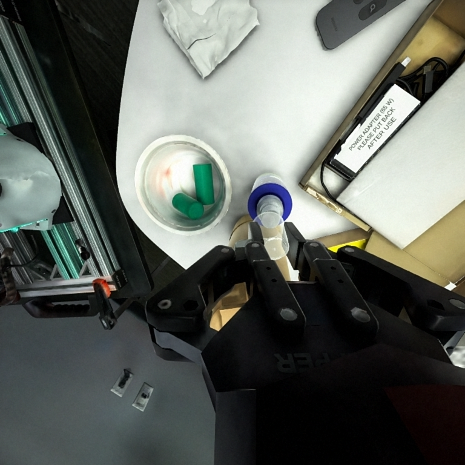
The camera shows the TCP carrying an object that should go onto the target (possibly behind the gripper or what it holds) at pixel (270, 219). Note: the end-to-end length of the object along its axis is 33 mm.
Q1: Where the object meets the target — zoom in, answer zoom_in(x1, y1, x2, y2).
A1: zoom_in(210, 180, 310, 280)
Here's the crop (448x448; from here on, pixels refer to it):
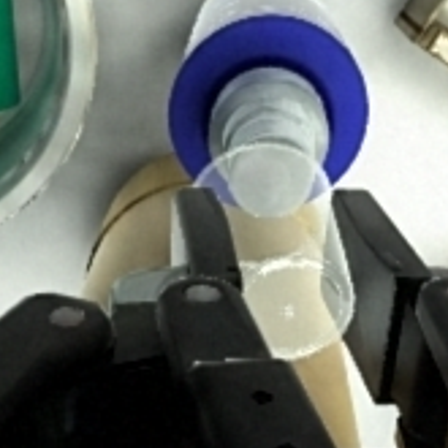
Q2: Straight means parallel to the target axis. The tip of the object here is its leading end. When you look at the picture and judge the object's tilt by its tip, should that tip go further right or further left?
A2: The tip should go further right.
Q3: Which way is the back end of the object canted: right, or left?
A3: It's canted right.
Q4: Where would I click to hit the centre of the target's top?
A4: (270, 178)
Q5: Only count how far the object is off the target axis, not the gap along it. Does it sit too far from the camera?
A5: Yes.
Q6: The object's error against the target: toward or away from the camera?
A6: Away
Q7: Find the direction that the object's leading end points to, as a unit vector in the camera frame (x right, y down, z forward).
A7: [-0.01, -0.54, 0.84]
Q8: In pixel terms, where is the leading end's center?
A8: (258, 206)
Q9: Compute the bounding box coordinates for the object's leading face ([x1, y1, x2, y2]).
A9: [186, 141, 331, 265]
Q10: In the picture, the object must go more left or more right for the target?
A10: More right
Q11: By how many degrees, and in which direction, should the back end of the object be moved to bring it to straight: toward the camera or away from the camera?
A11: 12.8°, toward the camera
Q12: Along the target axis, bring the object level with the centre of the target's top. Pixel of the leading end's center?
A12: (258, 183)
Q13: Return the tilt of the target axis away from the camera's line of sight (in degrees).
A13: 17.5°
